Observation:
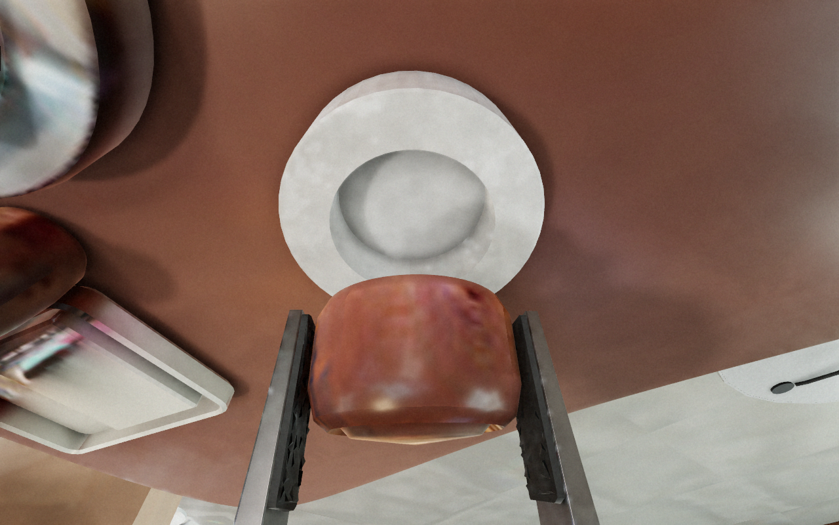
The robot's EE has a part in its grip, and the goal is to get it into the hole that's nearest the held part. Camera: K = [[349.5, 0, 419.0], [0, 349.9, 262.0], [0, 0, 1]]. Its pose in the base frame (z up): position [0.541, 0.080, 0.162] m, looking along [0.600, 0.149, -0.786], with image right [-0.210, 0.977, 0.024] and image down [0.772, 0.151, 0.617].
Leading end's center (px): (413, 314)
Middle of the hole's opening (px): (412, 230)
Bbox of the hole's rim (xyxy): [329, 149, 495, 291]
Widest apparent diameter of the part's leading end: 178 px
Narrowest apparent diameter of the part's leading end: 67 px
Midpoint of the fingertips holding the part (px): (414, 327)
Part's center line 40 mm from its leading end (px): (415, 435)
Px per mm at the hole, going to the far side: 1.9
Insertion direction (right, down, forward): [-0.02, -0.62, 0.79]
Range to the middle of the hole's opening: 15.5 cm
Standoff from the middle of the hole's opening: 40.9 mm
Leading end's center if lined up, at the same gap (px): (414, 294)
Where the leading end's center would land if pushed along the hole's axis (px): (412, 248)

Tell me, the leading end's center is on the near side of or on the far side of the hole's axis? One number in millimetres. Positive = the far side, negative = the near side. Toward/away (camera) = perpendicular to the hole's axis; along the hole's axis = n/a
+9.7

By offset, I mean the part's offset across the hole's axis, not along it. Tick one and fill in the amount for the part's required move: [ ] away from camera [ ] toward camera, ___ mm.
Toward camera, 9.7 mm

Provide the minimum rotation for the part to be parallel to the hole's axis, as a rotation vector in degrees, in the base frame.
[5, -22, 0]

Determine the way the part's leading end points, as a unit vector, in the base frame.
[-0.37, -0.08, -0.93]

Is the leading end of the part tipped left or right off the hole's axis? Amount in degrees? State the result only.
0 degrees

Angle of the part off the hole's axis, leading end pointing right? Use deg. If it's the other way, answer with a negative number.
0

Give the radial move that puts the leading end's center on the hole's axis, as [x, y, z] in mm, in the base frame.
[-9.6, -1.9, 0.0]

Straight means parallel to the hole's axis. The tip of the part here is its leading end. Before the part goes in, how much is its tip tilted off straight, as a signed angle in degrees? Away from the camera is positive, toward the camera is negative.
-22°

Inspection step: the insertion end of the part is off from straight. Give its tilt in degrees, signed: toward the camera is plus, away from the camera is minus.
22°
